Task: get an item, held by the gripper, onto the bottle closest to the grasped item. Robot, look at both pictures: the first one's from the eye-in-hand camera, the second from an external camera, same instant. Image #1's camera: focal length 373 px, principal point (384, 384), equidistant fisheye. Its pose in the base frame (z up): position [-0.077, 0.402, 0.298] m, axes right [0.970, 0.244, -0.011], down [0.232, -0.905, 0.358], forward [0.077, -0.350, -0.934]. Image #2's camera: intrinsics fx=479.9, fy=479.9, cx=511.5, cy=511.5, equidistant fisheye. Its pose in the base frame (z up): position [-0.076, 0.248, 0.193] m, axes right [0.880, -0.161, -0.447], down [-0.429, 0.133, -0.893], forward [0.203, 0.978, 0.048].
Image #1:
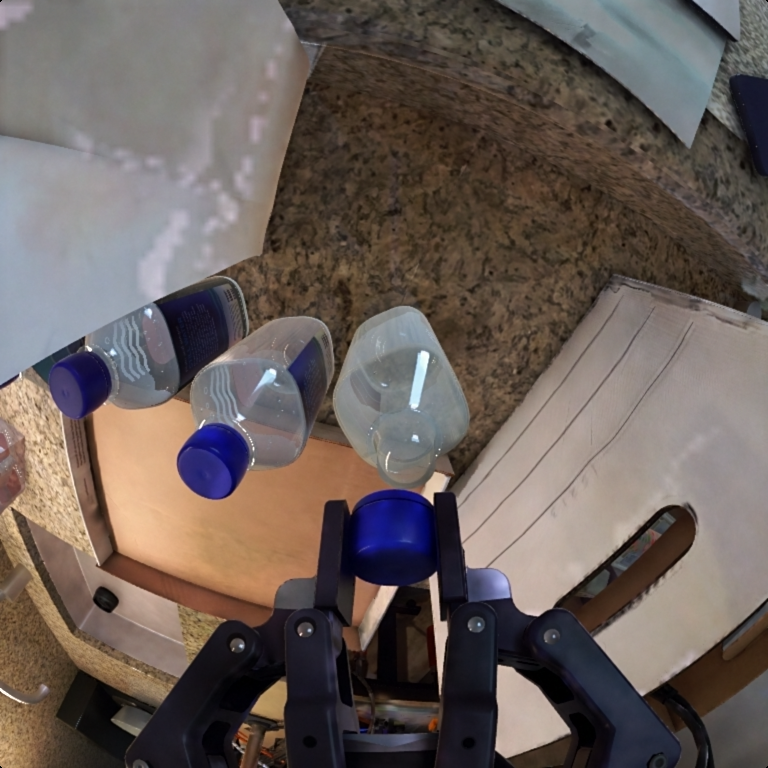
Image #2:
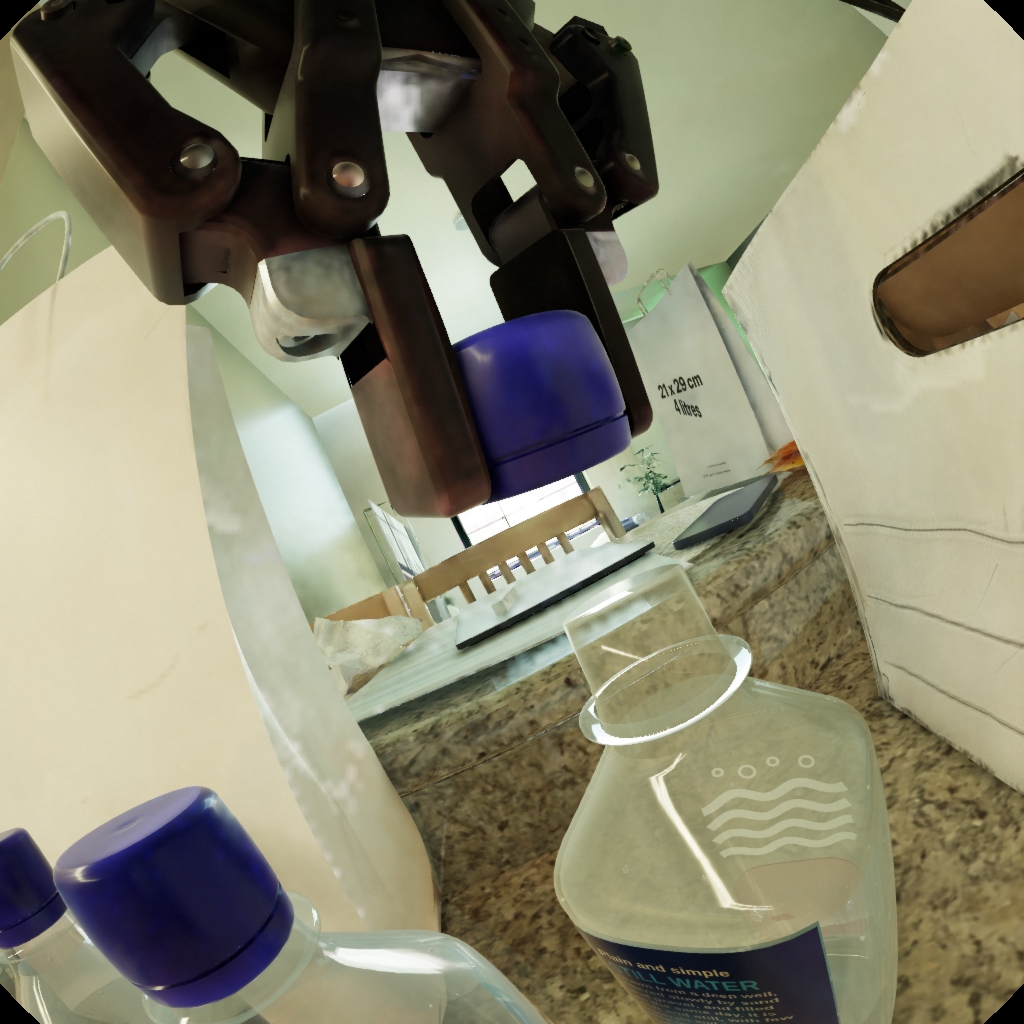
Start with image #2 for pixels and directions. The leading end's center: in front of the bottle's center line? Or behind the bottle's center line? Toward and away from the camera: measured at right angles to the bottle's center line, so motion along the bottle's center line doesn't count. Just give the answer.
In front
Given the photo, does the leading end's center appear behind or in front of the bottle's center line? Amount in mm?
6 mm in front
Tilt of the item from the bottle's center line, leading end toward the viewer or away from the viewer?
Away
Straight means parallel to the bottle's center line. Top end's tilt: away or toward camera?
toward
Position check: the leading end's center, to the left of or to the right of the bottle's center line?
Left
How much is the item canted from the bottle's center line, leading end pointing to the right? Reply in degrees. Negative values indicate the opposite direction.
-7
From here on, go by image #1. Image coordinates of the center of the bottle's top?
(406, 466)
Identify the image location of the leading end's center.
(393, 514)
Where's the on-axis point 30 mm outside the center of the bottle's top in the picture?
(410, 517)
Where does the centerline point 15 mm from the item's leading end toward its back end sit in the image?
(393, 551)
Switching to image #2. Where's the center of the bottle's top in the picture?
(621, 594)
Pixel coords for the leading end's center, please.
(546, 473)
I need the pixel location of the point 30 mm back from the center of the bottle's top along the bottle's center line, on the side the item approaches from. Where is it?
(542, 437)
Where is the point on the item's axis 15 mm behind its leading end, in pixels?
(512, 383)
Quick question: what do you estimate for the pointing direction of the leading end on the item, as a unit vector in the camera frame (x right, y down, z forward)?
[0.36, 0.92, 0.15]
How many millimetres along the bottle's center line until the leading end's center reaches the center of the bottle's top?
24 mm
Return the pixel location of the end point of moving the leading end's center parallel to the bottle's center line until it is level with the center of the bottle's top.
(613, 608)
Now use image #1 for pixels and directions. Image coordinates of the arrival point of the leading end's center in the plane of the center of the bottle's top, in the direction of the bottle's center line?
(393, 475)
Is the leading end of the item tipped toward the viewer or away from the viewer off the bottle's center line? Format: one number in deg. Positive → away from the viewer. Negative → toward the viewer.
-13
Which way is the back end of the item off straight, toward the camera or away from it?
Away from the camera, by 13°.
